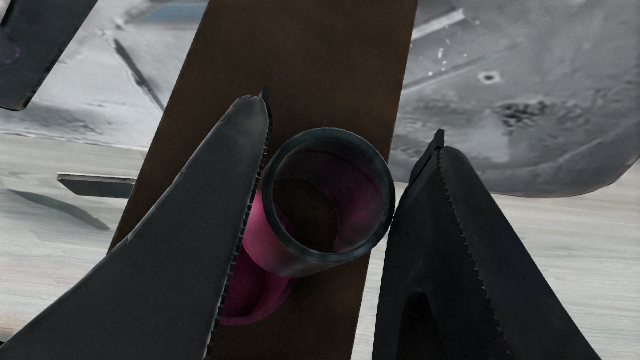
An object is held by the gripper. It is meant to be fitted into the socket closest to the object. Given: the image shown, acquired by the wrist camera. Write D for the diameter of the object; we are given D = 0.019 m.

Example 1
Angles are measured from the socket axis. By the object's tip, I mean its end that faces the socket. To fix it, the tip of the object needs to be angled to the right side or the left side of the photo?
It needs to be angled to the left side.
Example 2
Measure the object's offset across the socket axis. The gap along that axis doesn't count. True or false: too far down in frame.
False
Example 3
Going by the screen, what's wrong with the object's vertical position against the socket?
It's high
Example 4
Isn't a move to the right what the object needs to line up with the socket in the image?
No
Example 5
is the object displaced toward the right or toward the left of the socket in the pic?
toward the right
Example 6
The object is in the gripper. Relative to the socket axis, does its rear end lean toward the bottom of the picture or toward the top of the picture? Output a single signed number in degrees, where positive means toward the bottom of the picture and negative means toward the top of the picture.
+8
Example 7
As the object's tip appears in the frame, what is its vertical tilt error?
Tip tilted up
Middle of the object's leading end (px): [292, 223]
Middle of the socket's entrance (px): [232, 251]
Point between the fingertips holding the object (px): [338, 150]
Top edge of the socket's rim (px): [235, 191]
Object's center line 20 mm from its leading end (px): [323, 199]
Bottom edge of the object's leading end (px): [289, 278]
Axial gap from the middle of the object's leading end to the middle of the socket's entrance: 5 mm
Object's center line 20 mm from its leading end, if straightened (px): [341, 184]
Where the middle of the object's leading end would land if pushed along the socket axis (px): [283, 230]
